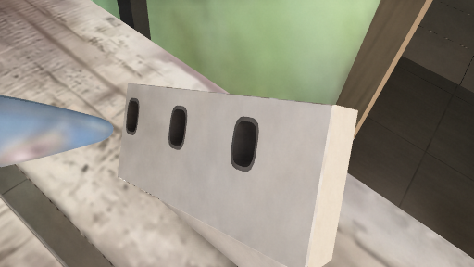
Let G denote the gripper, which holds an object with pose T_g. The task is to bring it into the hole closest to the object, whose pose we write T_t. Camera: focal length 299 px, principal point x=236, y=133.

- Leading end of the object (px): x=112, y=128
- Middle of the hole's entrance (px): x=177, y=127
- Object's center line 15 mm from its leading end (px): x=60, y=129
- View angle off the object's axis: 64°
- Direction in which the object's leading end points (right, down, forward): [0.67, -0.03, 0.75]
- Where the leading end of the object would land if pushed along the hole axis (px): x=176, y=131
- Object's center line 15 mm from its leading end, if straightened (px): x=60, y=126
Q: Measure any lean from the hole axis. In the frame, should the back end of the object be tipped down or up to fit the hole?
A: up
